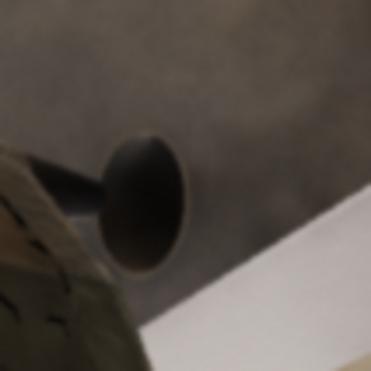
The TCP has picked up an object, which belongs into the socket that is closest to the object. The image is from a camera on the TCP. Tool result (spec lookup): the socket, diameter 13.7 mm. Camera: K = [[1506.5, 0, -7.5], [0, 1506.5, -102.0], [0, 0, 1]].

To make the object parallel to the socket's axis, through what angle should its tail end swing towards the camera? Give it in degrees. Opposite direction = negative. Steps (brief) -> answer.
Leading end at (94, 198)
10 mm back along its center line: (10, 187)
If it were straight, that would be at (12, 190)
The difference has a component of 2.1 px away from the camera
At about 5.96 px/mm, that's 2.1 / 5.96 = 0.4 mm
Its tail end leans asin(0.4 / 10) = 2° that way, so its leading end points towards the camera
=> 2

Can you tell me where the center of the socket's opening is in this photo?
(139, 202)

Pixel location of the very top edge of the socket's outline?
(145, 133)

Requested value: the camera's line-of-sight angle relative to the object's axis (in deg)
54

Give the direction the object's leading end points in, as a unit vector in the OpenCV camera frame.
[0.84, 0.21, 0.50]

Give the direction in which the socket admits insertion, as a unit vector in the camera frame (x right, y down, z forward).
[0.82, 0.19, 0.53]

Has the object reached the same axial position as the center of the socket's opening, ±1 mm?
no

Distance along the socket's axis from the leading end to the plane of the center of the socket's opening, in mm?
5.4 mm

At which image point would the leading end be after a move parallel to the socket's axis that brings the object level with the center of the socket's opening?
(136, 202)
